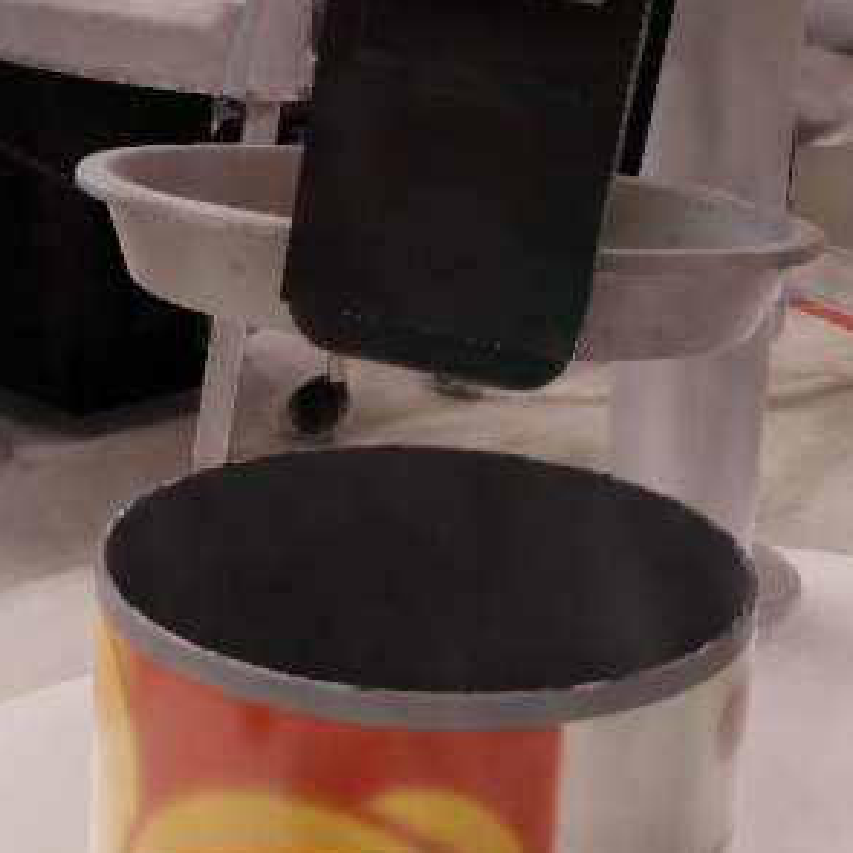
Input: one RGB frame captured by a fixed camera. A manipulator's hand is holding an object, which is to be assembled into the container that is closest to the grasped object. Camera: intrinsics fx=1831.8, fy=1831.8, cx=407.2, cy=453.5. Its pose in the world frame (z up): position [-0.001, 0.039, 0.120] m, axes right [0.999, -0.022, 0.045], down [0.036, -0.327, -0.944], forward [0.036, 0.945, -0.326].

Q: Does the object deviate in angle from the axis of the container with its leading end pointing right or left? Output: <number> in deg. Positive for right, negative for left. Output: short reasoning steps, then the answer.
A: Leading end at [441, 293]
10 mm back along its center line: [452, 183]
If it were straight, that would be at [447, 184]
The difference has a component of 5.0 px right
At about 11.25 px/mm, that's 5.0 / 11.25 = 0.4 mm
Its top leans asin(0.4 / 10) = 2° that way, so its leading end points left
Answer: -2

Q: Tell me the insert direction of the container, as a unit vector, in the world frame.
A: [0.00, 0.00, -1.00]

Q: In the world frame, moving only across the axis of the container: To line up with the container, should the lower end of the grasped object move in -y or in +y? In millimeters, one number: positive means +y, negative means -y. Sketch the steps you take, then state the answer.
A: Move right ≈ -0.1 mm, along [1.00, -0.05, 0.00]
Move away from the camera ≈ 0.6 mm, along [0.05, 1.00, 0.00]
y: -0.1 × -0.05 + 0.6 × 1.0 = 0.6 mm
Answer: 0.6

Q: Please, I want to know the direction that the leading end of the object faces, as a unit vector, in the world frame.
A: [-0.05, -0.08, -1.00]

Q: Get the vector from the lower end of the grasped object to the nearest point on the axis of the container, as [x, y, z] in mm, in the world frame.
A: [0.0, 0.6, 0.0]

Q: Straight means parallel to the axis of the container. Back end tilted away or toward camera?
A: away

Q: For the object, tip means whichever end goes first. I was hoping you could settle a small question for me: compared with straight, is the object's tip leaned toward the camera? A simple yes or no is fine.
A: Yes
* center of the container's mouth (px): [427, 550]
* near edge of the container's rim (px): [419, 693]
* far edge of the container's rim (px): [433, 447]
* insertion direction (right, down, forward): [-0.05, 0.94, 0.33]
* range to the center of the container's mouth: 17.5 cm
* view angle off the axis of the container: 68°
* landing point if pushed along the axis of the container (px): [427, 552]
